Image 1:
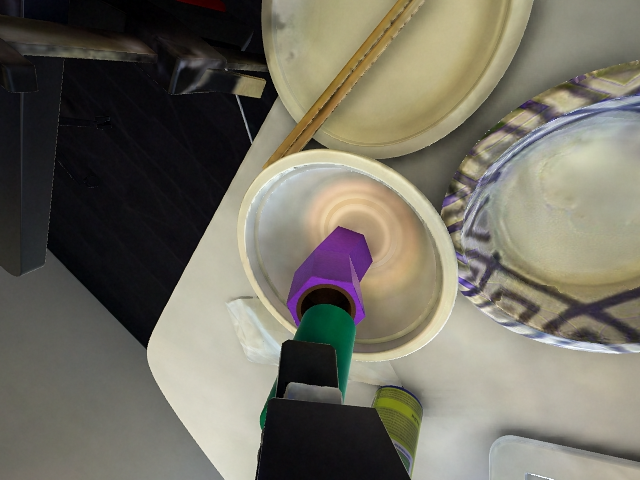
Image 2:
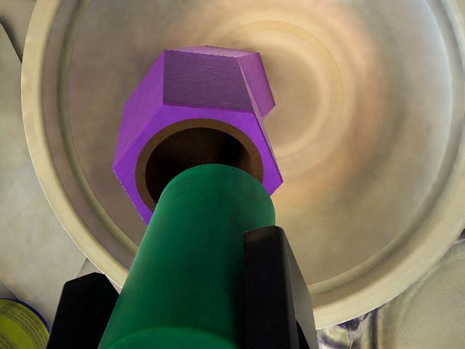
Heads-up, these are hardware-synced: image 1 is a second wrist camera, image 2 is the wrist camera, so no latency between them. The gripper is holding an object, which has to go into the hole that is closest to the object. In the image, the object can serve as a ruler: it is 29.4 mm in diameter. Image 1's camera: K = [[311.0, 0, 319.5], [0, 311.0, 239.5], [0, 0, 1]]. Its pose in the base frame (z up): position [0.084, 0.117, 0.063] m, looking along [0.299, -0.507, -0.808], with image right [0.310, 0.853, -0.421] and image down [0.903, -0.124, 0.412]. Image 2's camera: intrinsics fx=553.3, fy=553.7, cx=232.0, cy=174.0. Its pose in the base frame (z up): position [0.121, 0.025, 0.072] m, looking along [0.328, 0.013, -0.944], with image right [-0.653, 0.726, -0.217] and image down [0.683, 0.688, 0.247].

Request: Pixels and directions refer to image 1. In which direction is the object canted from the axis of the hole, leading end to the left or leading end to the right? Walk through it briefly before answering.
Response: Leading end at (328,326)
10 mm back along its center line: (324,339)
If it were straight, that would be at (328,338)
The difference has a component of 3.5 px to the left
At about 1.99 px/mm, that's 3.5 / 1.99 = 1.8 mm
Its rear end leans asin(1.8 / 10) = 10° that way, so its leading end points to the right
Final answer: right
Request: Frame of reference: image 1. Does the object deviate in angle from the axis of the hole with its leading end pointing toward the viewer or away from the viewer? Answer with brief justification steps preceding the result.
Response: If it were straight, the object would be seen about 35° from end-on
It's seen about 40° from end-on
Its rear end leans 40 - 35 = 5° away from the viewer, so its leading end points toward the viewer
Final answer: toward
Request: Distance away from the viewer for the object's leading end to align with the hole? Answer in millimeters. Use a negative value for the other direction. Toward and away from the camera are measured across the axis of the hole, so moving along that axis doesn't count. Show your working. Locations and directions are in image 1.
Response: Image 1: leading end at (328,326), hole at (325,310)
Image 2: leading end at (216,217), hole at (200,176)
Let g be the gap along the axis, d the offset away from image 1's camera, and s the offset to the right in image 1
s ≈ 1.7 mm
In image 1 it looks 8.3 mm out along the axis: 0.53 g + 0.85 d - 0.01 s = 8.3
In image 2 it looks 3.1 mm across the axis (right is positive): -0.89 d + 0.46 s = 3.1
Solving: g = 19.9 mm, d = -2.6 mm
Final answer: 2.6
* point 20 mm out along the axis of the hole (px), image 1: (325,330)
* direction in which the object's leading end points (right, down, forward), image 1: [0.21, -0.39, 0.90]
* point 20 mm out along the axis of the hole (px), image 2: (203,217)
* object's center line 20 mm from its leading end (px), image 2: (207,262)
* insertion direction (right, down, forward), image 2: [-0.10, -0.50, 0.86]
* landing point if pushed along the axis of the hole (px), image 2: (211,176)
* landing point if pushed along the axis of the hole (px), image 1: (328,306)
